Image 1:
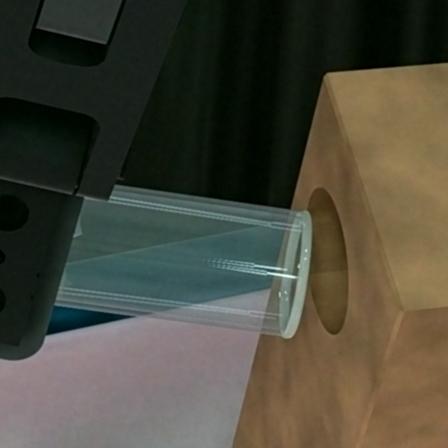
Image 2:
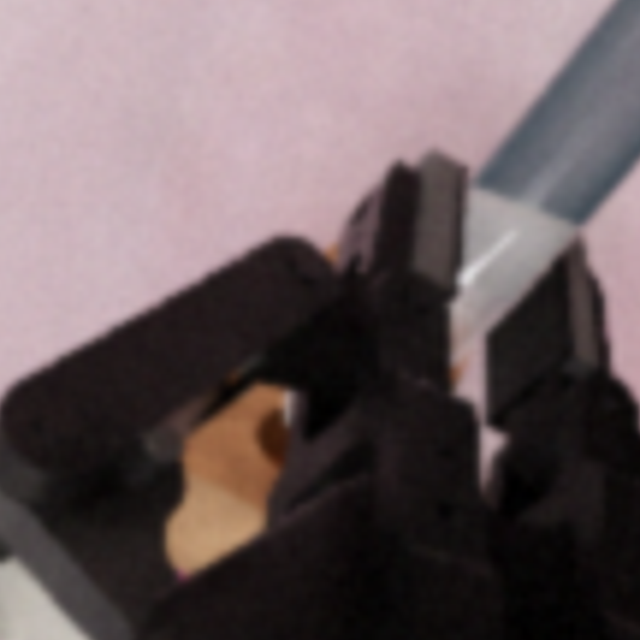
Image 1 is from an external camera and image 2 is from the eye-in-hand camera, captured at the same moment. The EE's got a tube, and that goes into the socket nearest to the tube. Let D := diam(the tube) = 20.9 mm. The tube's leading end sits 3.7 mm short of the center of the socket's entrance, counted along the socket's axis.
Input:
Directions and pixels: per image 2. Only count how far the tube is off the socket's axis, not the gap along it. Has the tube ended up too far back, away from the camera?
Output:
Yes

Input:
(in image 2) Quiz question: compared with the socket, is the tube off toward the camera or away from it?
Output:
Away from it

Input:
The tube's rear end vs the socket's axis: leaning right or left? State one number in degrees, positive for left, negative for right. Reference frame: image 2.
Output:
-15

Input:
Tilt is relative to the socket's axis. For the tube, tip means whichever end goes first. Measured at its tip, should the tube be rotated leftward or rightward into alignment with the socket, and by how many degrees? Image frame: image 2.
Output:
Rightward, 15°

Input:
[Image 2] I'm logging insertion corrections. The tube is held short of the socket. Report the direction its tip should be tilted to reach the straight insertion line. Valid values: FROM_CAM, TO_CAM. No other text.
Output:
TO_CAM

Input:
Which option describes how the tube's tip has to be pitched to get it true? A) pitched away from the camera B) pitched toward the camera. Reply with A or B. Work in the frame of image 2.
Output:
B
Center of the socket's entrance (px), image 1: (326, 260)
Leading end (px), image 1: (300, 274)
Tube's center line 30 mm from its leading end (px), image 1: (115, 249)
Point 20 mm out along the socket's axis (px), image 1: (205, 273)
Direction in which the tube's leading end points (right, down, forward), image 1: [0.98, 0.14, 0.12]
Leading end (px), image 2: (327, 424)
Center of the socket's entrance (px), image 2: (314, 445)
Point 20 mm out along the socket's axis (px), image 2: (346, 370)
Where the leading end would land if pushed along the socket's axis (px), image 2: (322, 437)
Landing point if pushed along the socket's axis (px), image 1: (322, 272)
